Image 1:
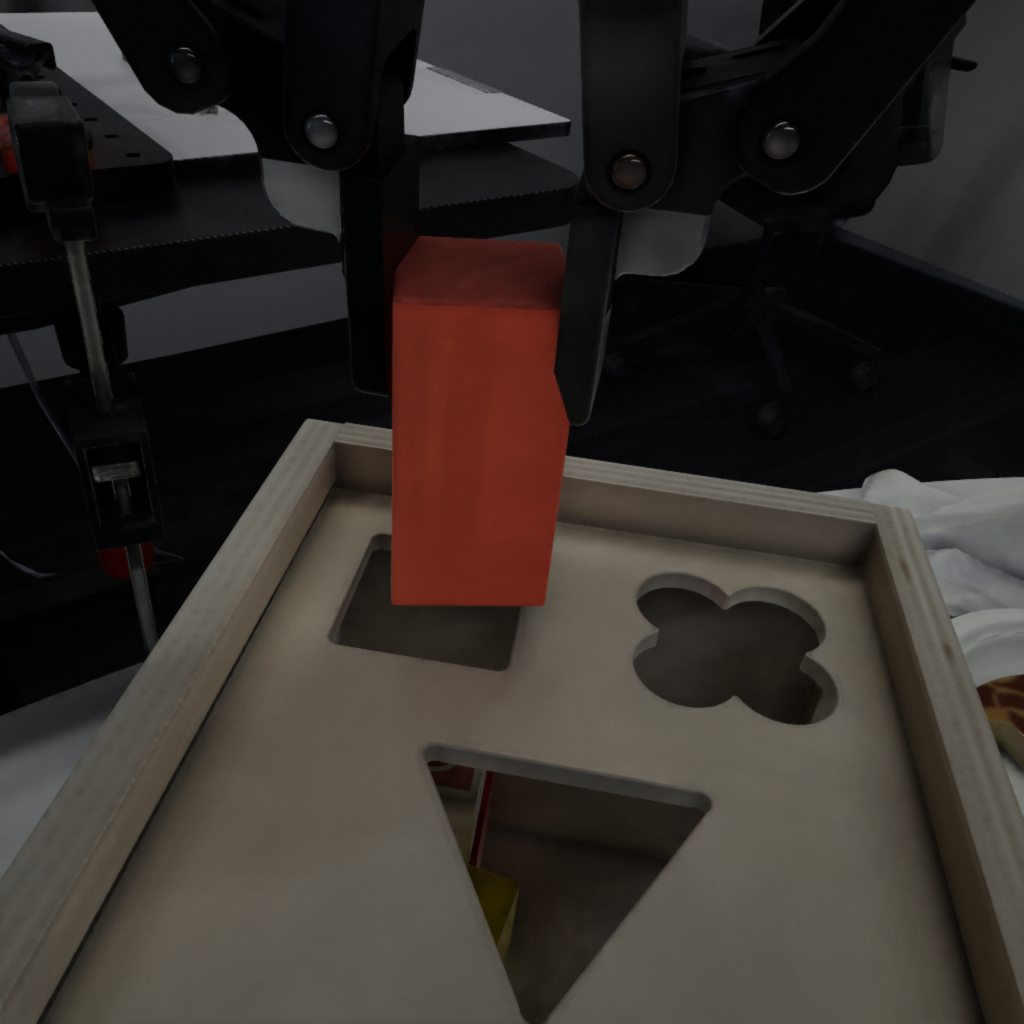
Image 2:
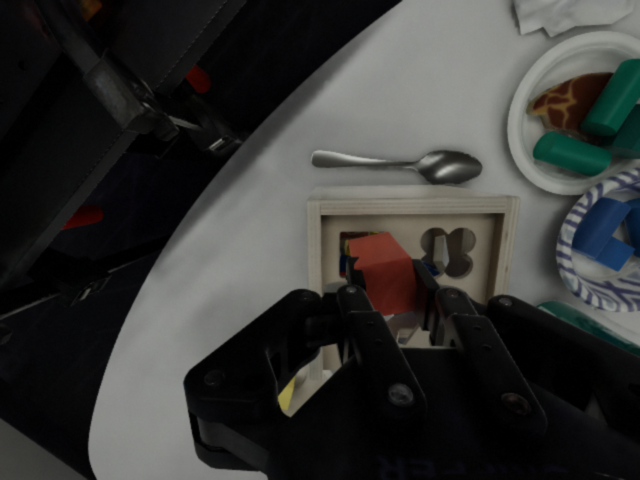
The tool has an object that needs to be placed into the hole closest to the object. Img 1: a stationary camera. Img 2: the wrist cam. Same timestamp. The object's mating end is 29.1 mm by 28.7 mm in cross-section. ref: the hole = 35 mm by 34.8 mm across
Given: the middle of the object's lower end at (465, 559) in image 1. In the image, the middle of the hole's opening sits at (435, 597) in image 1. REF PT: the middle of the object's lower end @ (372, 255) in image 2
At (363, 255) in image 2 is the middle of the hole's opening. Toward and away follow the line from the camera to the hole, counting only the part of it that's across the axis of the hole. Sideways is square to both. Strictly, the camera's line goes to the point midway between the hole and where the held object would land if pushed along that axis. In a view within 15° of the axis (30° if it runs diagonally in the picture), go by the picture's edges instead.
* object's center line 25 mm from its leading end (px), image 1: (471, 453)
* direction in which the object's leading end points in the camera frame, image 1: [-0.07, 0.81, 0.58]
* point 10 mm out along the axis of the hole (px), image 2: (364, 259)
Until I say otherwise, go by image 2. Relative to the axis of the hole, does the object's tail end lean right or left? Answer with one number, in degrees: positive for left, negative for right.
1
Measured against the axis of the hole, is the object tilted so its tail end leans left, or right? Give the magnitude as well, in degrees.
1 deg left
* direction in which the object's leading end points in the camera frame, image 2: [0.04, -0.24, 0.97]
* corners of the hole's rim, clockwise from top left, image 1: (373, 532), (531, 558), (507, 672), (325, 641)
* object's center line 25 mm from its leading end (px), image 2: (377, 266)
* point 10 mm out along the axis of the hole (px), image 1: (437, 558)
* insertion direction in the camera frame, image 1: [-0.09, 0.81, 0.58]
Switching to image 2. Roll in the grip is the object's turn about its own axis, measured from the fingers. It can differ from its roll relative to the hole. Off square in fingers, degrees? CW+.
-15°
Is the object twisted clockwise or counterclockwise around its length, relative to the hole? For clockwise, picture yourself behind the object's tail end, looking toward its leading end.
counterclockwise
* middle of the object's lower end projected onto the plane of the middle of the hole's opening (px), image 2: (370, 251)
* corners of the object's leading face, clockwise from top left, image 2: (347, 240), (388, 230), (396, 270), (356, 278)
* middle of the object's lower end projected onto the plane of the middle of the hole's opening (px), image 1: (462, 593)
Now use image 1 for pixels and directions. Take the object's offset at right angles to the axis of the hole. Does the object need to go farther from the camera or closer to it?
Closer to the camera, by 1.7 mm.
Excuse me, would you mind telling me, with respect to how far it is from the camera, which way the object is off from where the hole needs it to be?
Too far from the camera
